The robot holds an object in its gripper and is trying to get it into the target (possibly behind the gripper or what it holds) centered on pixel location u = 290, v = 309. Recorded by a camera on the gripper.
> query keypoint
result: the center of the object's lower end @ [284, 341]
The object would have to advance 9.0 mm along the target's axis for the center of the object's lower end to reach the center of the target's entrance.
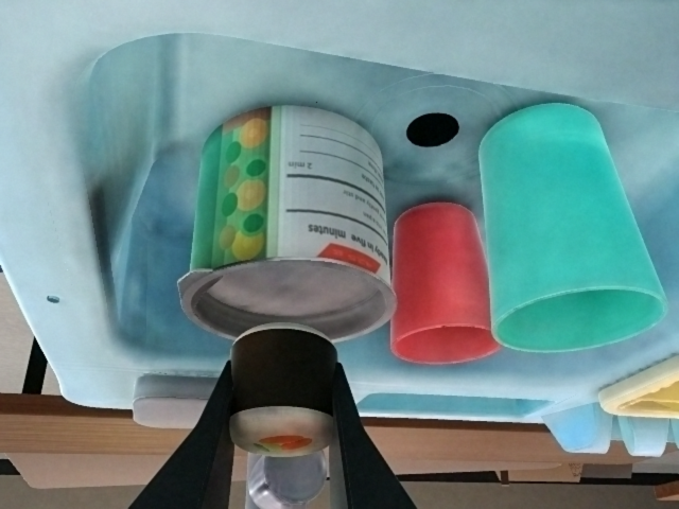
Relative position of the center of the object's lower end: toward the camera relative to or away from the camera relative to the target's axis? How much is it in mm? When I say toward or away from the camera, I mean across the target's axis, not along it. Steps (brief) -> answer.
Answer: Leading end at [284, 341], target at [290, 309]
Gap along the axis ≈ 9.0 mm
Pushed straight in, it lands at [285, 314]
Its miss has a component of 5.6 px away from the camera
Scale that way ≈ 1.26 px/mm
Offset = 5.6 / 1.26 = 4.4 mm
So: away, 4.4 mm
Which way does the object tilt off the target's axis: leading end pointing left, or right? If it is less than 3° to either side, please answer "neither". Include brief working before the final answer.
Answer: Leading end at [284, 341]
30 mm back along its center line: [282, 437]
If it were straight, that would be at [282, 439]
The difference has a component of 0.1 px left
At about 3.48 px/mm, that's 0.1 / 3.48 = 0.0 mm
Its back end leans asin(0.0 / 30) = 0° that way
So: neither
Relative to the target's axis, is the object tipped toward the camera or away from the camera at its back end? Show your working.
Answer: Leading end at [284, 341]
30 mm back along its center line: [282, 437]
If it were straight, that would be at [282, 439]
The difference has a component of 1.7 px toward the camera
At about 0.77 px/mm, that's 1.7 / 0.77 = 2.2 mm
Its back end leans asin(2.2 / 30) = 4° that way, so its leading end points away from the camera
So: toward
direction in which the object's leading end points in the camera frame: [-0.03, -0.84, 0.54]
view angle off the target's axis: 66°
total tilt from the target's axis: 4°
